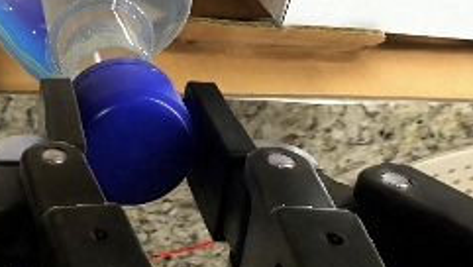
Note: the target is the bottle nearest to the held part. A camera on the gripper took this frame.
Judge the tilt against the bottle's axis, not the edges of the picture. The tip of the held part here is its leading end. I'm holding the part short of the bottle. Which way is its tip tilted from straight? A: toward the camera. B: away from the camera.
B
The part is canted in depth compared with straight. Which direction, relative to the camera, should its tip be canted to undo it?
Toward the camera
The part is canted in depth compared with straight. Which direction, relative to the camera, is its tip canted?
Away from the camera
